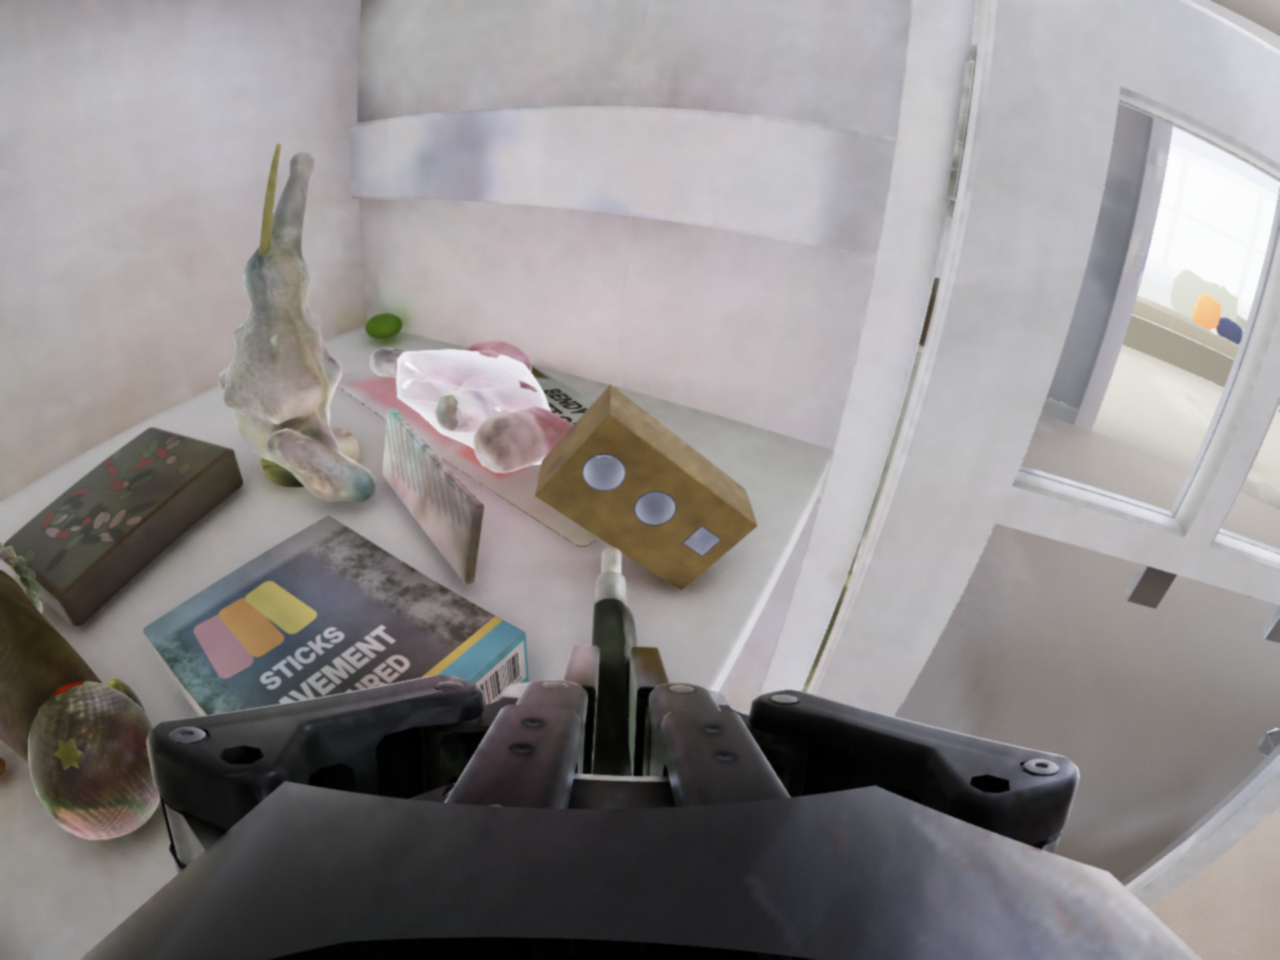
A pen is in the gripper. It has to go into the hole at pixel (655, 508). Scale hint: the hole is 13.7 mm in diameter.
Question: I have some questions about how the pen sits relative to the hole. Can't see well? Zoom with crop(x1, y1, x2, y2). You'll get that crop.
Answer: crop(530, 460, 760, 690)
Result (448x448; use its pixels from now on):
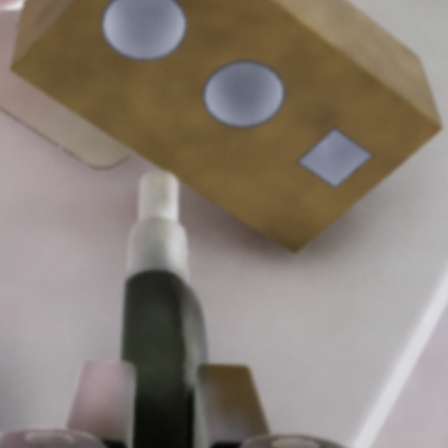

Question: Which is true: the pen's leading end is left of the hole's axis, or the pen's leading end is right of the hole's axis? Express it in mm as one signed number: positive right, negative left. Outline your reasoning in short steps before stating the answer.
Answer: Leading end at (158, 181), hole at (244, 94)
Gap along the axis ≈ 23.3 mm
Pushed straight in, it lands at (158, 98)
Its miss has a component of 85.3 px left
Scale that way ≈ 5.65 px/mm
Offset = 85.3 / 5.65 = 15.1 mm
Answer: -15.1

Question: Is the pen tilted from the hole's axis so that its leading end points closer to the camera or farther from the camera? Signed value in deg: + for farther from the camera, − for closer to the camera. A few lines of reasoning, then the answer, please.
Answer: Leading end at (158, 181)
30 mm back along its center line: (158, 332)
If it were straight, that would be at (159, 316)
The difference has a component of 17.6 px farther from the camera
At about 4.82 px/mm, that's 17.6 / 4.82 = 3.7 mm
Its back end leans asin(3.7 / 30) = 7° that way, so its leading end points closer to the camera
Answer: -7
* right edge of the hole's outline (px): (282, 92)
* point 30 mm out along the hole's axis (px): (255, 205)
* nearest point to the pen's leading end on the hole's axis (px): (252, 178)
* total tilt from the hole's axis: 7°
